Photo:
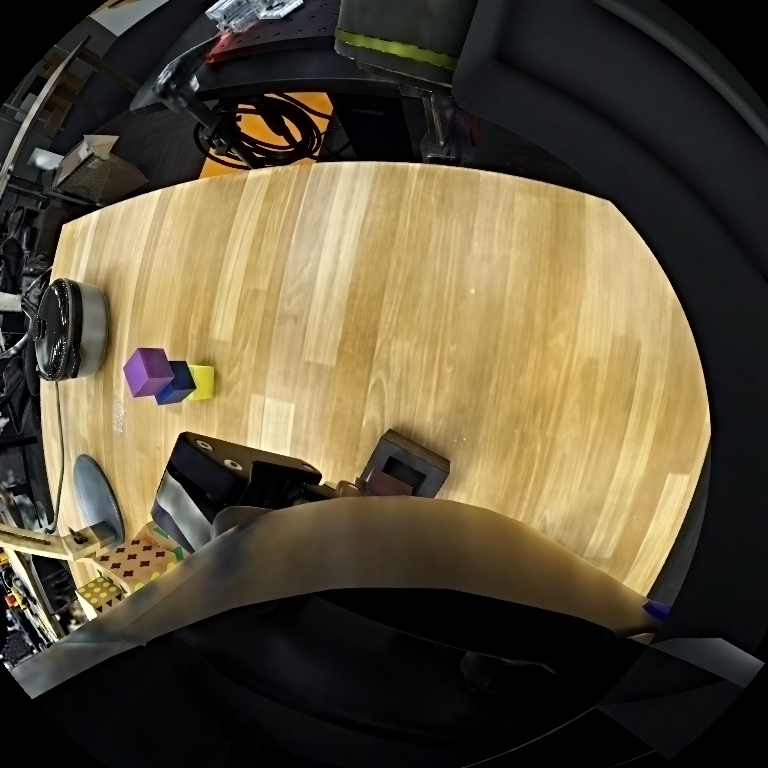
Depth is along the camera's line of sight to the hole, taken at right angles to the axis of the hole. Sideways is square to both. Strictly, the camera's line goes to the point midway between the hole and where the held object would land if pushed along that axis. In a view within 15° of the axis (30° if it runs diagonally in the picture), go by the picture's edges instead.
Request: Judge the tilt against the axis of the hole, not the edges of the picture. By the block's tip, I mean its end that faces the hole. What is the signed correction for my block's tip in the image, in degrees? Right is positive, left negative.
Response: 7°

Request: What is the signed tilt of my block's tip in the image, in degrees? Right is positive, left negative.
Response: -7°

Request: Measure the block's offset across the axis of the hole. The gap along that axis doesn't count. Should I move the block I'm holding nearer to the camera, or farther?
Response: I should move it nearer.

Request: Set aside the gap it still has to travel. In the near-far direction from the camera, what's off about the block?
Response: It's too far from the camera.

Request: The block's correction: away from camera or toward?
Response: Toward the camera.

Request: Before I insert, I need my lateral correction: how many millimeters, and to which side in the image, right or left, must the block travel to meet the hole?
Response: 5.2 mm, right
